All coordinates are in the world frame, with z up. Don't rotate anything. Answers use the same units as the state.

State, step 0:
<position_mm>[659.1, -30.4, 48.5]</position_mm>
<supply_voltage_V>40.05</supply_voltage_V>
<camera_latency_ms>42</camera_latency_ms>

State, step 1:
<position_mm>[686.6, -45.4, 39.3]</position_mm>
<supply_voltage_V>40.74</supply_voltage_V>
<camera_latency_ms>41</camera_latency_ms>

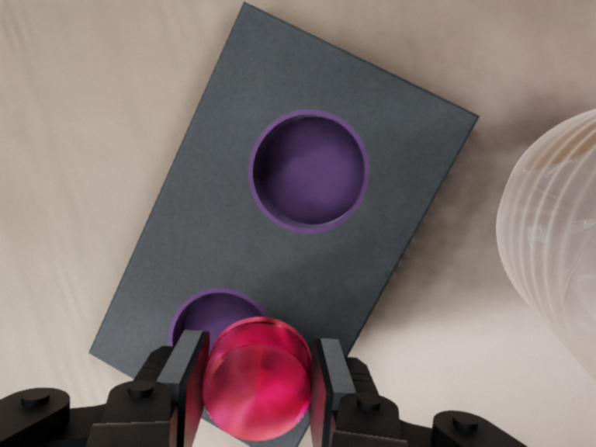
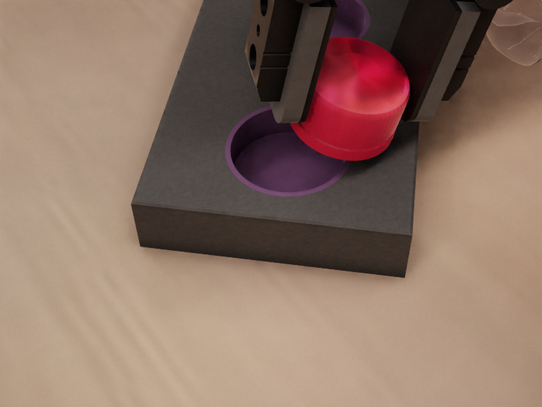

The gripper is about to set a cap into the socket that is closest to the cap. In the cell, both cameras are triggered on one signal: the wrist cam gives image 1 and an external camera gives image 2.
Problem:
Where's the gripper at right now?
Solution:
[686.6, -45.4, 39.3]
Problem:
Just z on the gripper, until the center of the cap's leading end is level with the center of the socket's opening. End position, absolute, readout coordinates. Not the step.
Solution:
[686.6, -45.4, 30.6]
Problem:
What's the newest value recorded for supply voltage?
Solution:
40.74 V
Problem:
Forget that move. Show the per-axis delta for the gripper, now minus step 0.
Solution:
[27.5, -15.0, -9.2]
